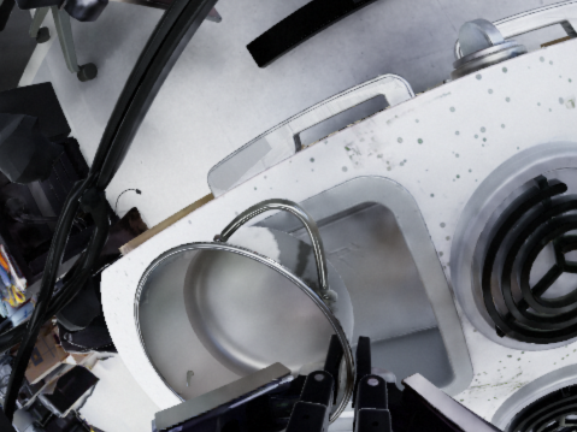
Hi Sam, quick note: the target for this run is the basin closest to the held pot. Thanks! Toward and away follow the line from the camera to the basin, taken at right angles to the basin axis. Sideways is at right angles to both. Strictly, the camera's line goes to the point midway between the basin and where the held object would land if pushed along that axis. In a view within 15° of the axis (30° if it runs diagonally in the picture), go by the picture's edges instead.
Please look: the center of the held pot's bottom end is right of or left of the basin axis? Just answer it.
Left

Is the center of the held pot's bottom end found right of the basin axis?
No

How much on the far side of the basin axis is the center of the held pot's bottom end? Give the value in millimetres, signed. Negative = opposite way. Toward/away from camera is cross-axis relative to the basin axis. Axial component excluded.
-34.4

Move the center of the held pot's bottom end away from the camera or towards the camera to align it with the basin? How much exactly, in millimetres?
34.4 mm away

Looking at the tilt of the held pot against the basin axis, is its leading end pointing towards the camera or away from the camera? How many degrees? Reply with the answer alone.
9.5 deg away

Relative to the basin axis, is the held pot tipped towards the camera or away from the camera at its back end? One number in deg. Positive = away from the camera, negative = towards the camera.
-9.5

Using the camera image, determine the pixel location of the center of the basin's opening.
[287, 341]

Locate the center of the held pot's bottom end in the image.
[268, 307]

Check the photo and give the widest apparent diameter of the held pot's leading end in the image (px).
151

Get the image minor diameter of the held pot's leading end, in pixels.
122

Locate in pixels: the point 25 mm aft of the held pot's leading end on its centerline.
[255, 326]

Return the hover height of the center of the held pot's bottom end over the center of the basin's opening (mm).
11.9
